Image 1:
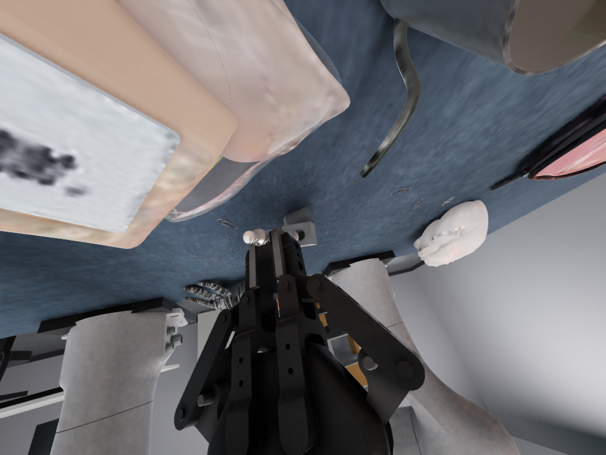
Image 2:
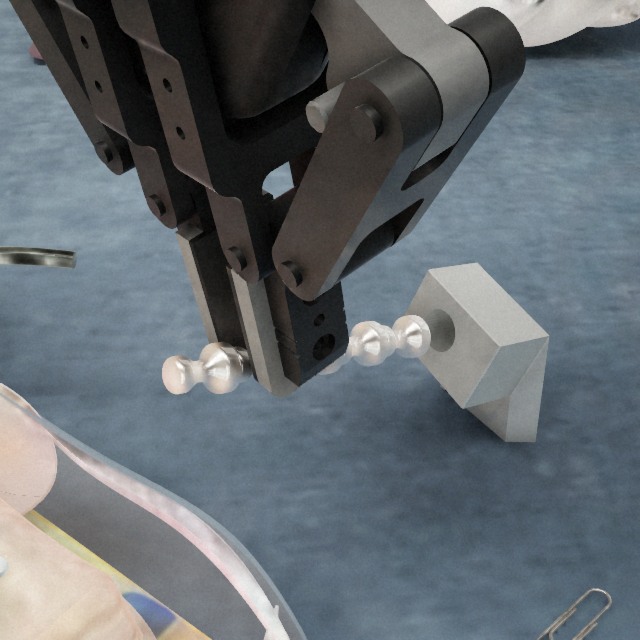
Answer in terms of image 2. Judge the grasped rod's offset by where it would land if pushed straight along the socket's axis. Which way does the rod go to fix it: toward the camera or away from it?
Away from the camera, 3.6 mm.

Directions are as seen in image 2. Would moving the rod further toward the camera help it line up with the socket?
No

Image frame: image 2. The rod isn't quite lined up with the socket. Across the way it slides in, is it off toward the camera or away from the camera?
toward

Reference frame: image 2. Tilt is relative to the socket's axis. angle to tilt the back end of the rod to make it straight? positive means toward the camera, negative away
-4°

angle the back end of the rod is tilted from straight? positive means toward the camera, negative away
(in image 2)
+4°

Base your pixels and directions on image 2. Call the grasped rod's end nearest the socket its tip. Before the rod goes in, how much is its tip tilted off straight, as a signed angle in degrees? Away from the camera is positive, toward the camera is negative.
+4°
